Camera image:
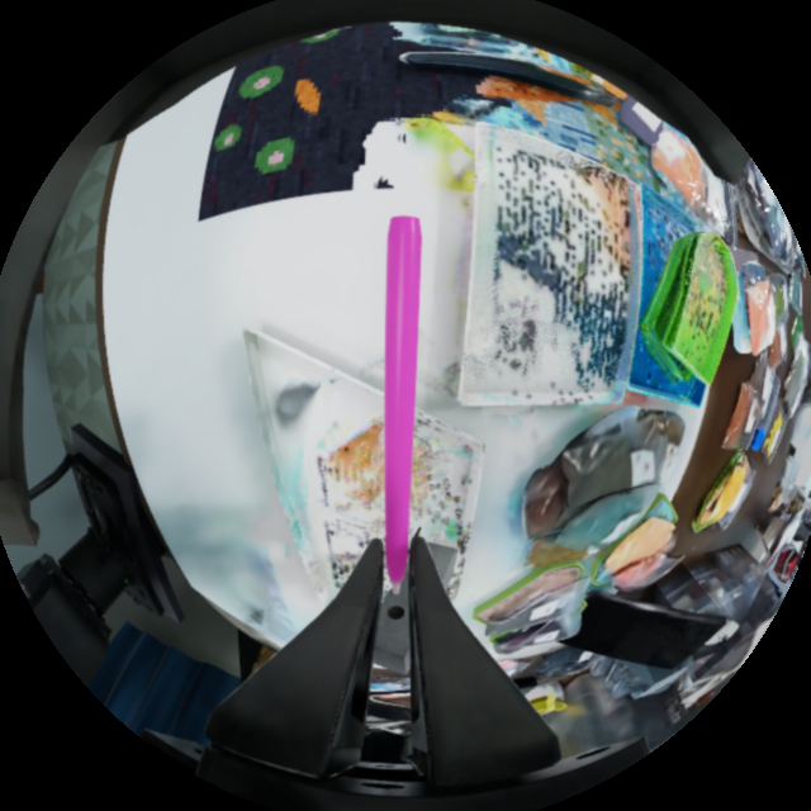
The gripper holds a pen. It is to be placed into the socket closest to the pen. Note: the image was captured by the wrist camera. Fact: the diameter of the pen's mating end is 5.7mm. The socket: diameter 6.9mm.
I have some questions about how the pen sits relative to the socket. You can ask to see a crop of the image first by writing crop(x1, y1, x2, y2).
crop(290, 510, 420, 640)
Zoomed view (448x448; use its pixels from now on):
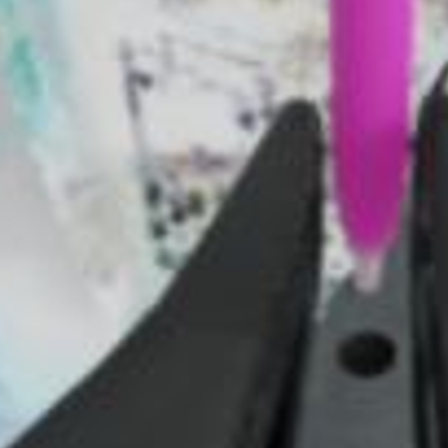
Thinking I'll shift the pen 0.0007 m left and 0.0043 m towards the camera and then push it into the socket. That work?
Not yet. Tilt the pen's rear end 2 degrees left and 6 degrees away from the camera, pivoting on its leading end. Then make that move, and slide it straight in.
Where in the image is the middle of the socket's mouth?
(366, 354)
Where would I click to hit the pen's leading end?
(366, 281)
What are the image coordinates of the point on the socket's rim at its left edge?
(336, 355)
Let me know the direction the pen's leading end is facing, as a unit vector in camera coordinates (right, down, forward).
[-0.03, 0.92, 0.39]
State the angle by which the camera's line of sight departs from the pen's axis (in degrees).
31 degrees
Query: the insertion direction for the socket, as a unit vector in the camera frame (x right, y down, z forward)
[0.02, 0.96, 0.29]
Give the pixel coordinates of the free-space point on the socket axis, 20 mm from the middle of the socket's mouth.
(358, 257)
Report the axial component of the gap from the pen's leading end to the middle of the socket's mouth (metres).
0.0097 m
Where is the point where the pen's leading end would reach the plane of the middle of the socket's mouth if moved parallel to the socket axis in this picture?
(370, 326)
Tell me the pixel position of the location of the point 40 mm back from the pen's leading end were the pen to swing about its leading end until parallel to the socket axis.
(348, 23)
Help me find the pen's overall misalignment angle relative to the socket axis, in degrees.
7 degrees
